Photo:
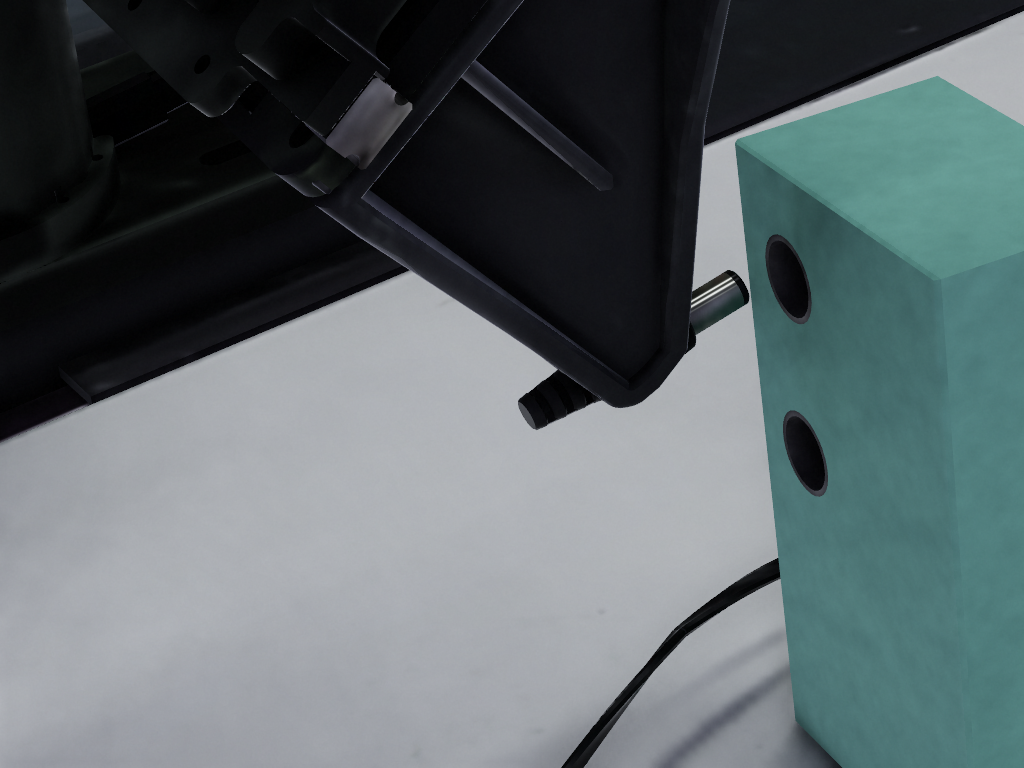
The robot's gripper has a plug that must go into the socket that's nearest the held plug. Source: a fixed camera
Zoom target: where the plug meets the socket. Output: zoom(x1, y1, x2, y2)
zoom(700, 180, 900, 380)
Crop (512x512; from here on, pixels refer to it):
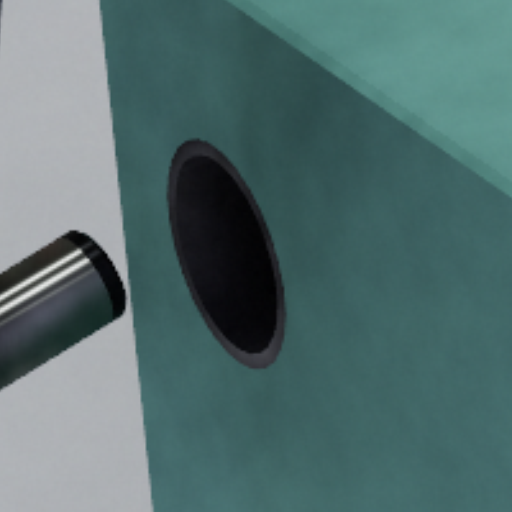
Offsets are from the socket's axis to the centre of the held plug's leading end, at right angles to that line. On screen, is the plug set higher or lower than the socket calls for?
higher
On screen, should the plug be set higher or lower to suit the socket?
lower
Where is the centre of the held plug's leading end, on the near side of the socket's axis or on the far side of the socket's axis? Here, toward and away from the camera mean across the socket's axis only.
Far side
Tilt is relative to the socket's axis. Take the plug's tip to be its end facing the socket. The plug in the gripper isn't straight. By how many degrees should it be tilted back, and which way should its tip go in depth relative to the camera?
4°, tip away from the camera
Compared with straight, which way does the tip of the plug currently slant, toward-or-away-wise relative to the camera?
Toward the camera
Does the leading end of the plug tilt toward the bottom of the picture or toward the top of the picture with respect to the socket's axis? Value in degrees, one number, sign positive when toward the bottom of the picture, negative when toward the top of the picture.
-12
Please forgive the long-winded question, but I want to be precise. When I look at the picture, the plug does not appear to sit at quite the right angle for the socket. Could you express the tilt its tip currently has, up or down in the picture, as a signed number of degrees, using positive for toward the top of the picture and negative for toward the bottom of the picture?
+12°
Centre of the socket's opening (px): (225, 254)
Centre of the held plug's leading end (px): (101, 270)
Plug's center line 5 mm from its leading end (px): (26, 315)
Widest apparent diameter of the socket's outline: 207 px
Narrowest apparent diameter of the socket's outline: 82 px
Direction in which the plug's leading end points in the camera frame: [0.83, -0.51, 0.23]
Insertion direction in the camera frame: [0.90, -0.30, 0.30]
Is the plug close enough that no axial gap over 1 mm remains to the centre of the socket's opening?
No
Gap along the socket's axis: 5.8 mm
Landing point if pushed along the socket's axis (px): (193, 239)
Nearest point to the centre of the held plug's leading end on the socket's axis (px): (133, 285)
